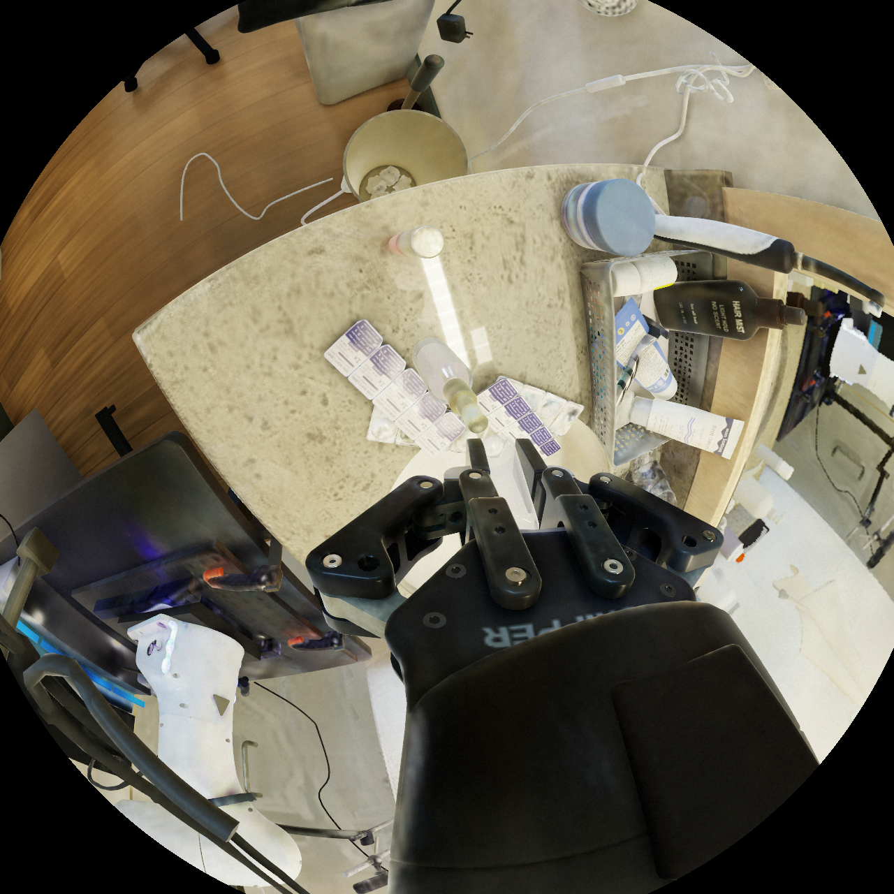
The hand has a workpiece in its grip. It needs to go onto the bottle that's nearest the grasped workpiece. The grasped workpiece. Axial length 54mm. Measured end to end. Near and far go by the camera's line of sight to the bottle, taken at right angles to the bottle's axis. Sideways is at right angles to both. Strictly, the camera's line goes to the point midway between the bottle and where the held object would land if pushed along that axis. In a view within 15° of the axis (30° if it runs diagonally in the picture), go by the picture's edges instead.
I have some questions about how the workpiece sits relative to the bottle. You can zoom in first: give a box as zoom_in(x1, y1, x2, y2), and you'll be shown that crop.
zoom_in(440, 390, 560, 510)
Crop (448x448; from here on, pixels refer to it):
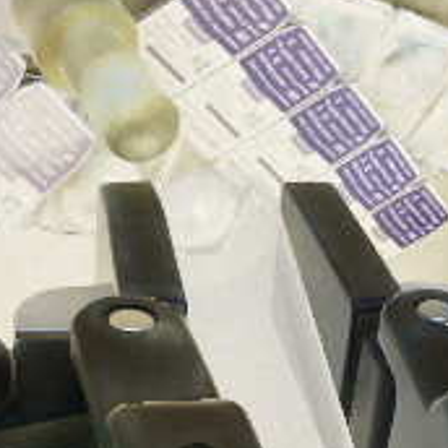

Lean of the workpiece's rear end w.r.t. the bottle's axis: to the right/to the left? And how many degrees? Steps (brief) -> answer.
Leading end at (205, 227)
30 mm back along its center line: (244, 378)
If it were straight, that would be at (294, 364)
The difference has a component of 50.0 px to the left
At about 8.25 px/mm, that's 50.0 / 8.25 = 6.1 mm
Its rear end leans asin(6.1 / 30) = 12° that way, so its leading end points to the right
=> left, 12°

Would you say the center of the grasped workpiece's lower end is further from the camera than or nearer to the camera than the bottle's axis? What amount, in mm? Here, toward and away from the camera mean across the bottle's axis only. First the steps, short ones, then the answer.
Leading end at (205, 227), bottle at (145, 132)
Gap along the axis ≈ 22.9 mm
Pushed straight on, it lands at (150, 145)
Its miss has a component of 12.9 px further from the camera
Scale that way ≈ 5.26 px/mm
Offset = 12.9 / 5.26 = 2.5 mm
=> further, 2.5 mm

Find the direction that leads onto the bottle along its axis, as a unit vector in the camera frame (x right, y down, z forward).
[-0.26, -0.54, 0.80]

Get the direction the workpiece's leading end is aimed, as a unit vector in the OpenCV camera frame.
[-0.05, -0.60, 0.80]

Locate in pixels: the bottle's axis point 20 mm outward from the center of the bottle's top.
(193, 203)

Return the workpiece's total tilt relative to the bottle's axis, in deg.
12°
